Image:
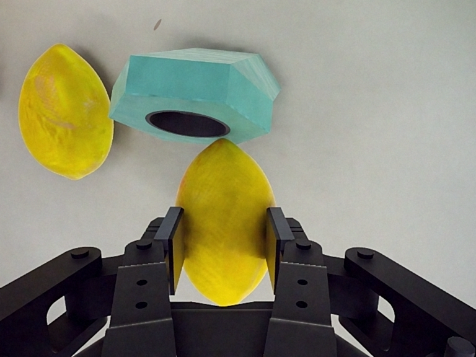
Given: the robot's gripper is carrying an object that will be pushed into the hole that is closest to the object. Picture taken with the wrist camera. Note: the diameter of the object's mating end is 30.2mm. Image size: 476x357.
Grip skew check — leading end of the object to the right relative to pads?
no
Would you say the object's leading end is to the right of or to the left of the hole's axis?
right
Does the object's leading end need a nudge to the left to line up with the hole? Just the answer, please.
yes
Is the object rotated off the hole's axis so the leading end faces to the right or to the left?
left
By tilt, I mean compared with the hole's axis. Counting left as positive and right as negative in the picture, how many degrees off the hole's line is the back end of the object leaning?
-9°
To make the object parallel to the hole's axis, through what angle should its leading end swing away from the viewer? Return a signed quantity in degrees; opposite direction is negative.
9
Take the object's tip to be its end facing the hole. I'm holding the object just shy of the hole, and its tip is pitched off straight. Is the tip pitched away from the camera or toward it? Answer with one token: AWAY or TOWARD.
TOWARD
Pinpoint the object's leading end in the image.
(222, 138)
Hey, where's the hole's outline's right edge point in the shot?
(226, 130)
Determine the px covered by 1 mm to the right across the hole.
2.2
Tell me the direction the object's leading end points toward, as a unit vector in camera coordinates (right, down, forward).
[-0.03, -1.00, -0.02]
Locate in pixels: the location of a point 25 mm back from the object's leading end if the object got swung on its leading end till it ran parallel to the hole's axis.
(216, 189)
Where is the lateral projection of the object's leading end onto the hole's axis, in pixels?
(187, 132)
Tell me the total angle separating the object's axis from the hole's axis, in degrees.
13°
